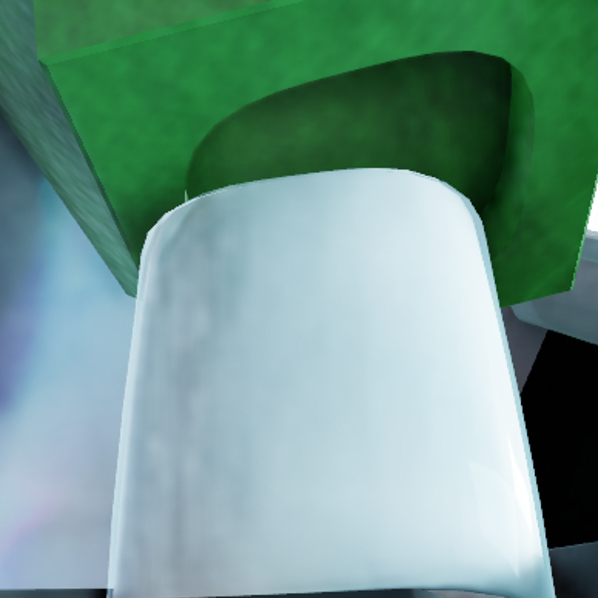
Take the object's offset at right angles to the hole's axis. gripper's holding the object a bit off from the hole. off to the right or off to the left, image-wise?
to the left
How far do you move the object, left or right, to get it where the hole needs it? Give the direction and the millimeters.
15.9 mm right
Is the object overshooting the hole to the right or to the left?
left
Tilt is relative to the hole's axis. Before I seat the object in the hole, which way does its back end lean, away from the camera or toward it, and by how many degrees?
Toward the camera, by 8 degrees.
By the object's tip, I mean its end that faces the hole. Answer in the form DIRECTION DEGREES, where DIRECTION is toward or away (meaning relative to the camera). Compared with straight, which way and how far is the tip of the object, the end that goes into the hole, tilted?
away 8
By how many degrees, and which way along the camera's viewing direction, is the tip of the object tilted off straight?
8° away from the camera
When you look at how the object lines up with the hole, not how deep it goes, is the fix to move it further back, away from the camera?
No
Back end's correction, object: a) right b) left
a
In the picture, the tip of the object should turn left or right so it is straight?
left
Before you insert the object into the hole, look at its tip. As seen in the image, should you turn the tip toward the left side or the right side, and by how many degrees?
The left side, 9 degrees
